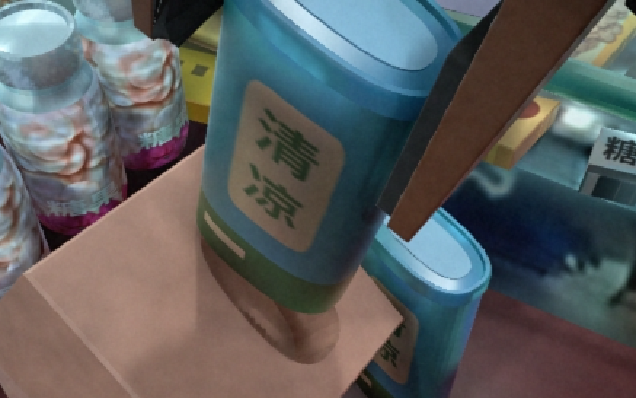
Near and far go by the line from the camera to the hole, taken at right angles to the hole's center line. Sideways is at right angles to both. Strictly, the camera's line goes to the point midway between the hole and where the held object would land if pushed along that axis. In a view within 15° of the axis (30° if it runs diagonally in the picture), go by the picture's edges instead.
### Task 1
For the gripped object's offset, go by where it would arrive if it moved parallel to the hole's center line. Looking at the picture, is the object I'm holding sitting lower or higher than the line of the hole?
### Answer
higher
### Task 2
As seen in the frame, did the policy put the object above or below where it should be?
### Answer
Above
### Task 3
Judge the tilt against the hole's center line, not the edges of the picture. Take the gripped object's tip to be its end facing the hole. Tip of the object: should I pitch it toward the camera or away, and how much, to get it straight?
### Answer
Toward, 17°
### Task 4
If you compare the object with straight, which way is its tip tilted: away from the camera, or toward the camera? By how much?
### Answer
Away from the camera, 17 degrees
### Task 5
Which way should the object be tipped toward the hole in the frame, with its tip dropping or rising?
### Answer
rising
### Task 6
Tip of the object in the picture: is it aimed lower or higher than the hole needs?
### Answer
lower
